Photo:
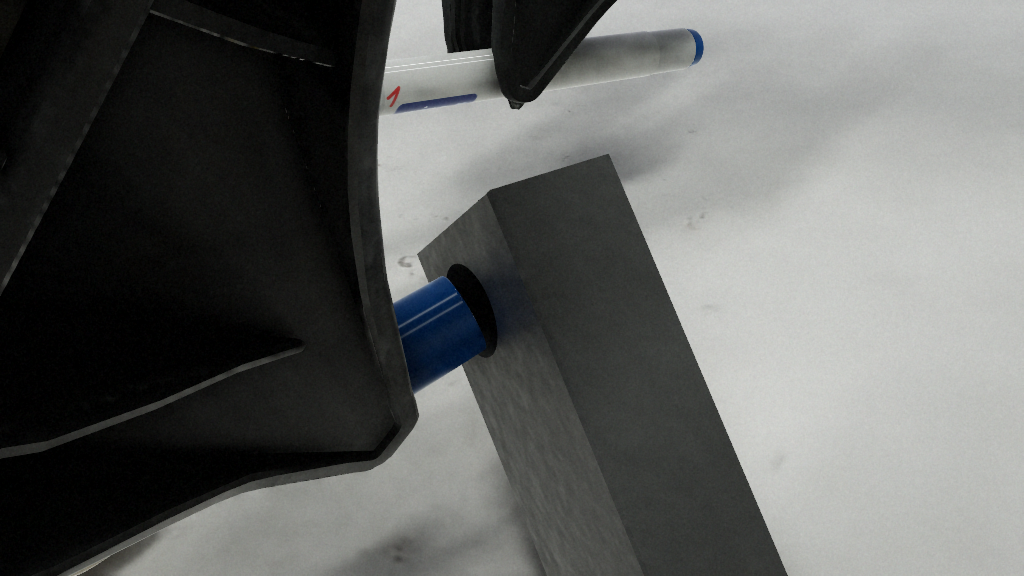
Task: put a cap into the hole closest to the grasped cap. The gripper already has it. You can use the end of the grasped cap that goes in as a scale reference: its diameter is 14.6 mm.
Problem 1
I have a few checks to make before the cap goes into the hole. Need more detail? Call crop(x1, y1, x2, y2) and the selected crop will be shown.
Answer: crop(400, 230, 580, 410)
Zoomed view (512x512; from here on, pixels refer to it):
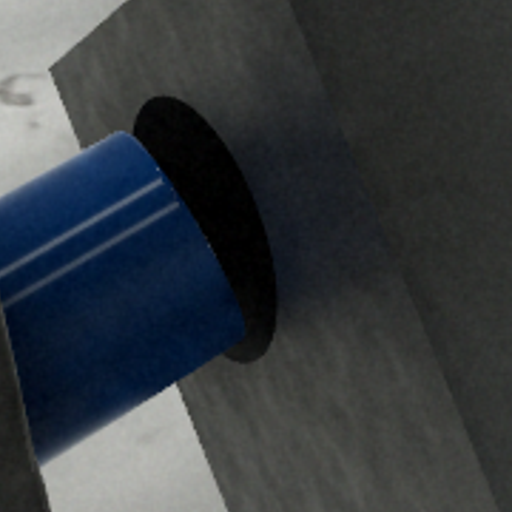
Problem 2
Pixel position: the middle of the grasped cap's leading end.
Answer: [185, 233]
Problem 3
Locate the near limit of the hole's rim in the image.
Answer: [257, 209]
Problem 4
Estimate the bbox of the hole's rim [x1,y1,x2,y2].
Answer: [130, 95, 277, 362]
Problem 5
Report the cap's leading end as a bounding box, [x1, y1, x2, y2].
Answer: [123, 126, 248, 338]
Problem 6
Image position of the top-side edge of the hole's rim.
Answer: [151, 98]
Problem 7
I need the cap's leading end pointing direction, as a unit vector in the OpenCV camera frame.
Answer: [0.85, -0.49, 0.19]
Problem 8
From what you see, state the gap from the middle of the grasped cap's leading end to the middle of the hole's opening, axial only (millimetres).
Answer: 2 mm
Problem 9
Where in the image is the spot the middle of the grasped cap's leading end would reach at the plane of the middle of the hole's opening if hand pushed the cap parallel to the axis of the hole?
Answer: [221, 219]
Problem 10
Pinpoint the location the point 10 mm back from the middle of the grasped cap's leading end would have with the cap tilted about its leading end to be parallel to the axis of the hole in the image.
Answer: [31, 290]
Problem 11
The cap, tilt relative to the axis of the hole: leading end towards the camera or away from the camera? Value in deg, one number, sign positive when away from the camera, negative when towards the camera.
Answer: -16
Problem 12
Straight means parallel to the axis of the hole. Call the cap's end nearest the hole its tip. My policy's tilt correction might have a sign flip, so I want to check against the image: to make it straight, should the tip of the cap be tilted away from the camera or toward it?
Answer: The tip should be tilted away from the camera.
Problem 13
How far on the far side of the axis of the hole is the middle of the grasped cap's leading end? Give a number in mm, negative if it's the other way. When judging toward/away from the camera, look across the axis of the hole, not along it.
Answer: -3
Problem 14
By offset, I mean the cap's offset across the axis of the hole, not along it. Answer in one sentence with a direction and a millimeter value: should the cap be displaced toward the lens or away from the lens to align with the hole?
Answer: It should be displaced 3 mm away from the lens.
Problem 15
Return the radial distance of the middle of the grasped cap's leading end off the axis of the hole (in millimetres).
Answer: 3 mm
